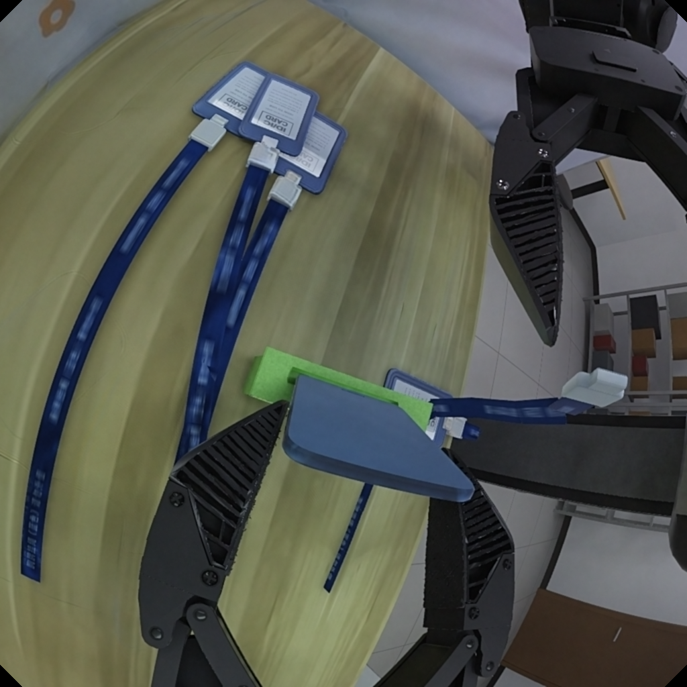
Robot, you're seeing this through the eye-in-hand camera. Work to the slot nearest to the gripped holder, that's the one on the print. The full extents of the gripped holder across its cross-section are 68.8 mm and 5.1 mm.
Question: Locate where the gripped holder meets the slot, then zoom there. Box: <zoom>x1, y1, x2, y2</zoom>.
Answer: <zoom>210, 190, 550, 530</zoom>
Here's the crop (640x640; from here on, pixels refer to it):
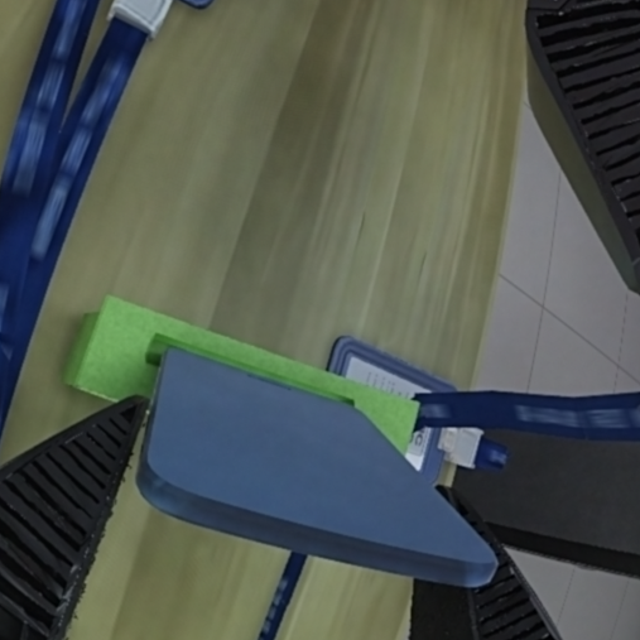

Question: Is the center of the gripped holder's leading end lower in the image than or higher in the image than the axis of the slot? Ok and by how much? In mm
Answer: Lower, 0.4 mm

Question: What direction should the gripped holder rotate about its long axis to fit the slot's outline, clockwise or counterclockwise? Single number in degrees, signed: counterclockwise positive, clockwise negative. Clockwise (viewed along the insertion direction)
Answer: 0

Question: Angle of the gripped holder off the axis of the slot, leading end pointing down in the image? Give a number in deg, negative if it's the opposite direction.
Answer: -17

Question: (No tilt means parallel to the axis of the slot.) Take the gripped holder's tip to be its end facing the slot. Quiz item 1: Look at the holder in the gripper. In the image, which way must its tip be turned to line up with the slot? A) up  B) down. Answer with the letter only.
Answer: B

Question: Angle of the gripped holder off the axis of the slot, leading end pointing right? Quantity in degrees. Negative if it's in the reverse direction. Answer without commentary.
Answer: +6

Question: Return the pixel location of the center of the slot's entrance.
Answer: [253, 382]

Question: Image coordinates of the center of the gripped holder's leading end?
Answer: [263, 383]

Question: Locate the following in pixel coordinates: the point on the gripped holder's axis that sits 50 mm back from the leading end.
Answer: [286, 432]

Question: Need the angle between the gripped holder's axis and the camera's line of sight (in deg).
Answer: 16°

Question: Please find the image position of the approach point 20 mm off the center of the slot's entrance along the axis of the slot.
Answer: [266, 379]

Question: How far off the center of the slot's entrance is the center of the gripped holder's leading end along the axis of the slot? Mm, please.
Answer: Can't tell exactly when looking along the axis: probably 0 to 13 mm. A look from the side would settle it.

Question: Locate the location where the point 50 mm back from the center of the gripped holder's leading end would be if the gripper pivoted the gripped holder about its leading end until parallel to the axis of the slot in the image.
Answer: [308, 373]
